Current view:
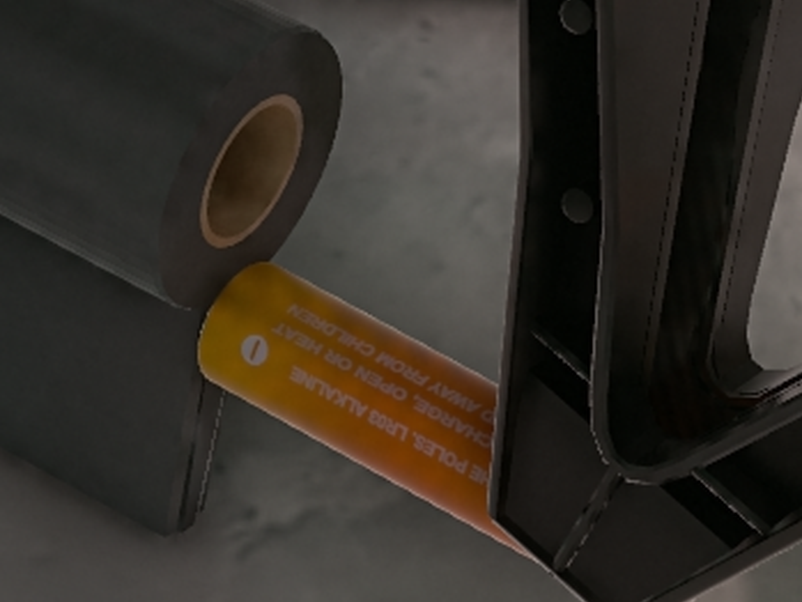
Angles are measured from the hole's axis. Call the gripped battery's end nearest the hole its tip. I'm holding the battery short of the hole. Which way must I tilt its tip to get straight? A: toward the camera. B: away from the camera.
A
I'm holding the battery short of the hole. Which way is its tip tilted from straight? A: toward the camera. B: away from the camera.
B
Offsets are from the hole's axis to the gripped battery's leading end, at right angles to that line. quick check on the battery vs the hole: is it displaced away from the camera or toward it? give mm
away from the camera, 7.0 mm
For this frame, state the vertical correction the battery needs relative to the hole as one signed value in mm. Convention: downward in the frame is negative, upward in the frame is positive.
+10.6 mm
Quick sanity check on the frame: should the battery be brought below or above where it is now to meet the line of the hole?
Above
